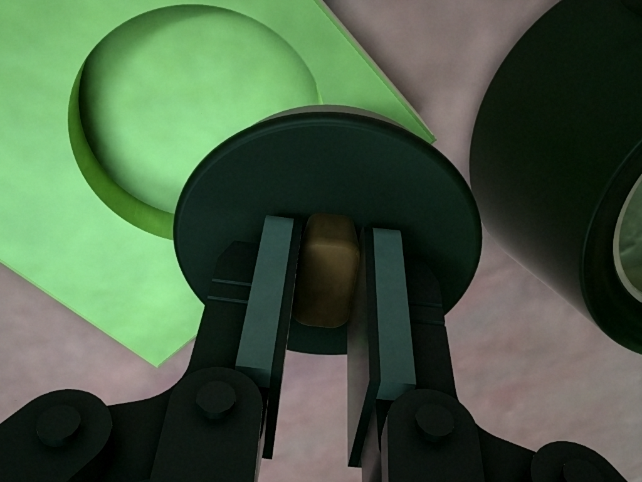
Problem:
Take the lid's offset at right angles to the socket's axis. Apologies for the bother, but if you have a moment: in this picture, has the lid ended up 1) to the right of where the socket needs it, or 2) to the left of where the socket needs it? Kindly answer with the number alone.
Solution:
1

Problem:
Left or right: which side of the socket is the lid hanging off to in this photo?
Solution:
right

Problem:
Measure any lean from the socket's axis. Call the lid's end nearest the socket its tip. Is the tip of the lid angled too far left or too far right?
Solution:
Too far right

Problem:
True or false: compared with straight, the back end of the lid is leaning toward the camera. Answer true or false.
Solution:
false

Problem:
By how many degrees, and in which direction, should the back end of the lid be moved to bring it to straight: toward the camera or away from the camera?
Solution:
7°, toward the camera

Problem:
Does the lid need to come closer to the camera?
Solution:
Yes.

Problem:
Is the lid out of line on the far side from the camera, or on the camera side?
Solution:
On the far side from the camera, 7 mm.
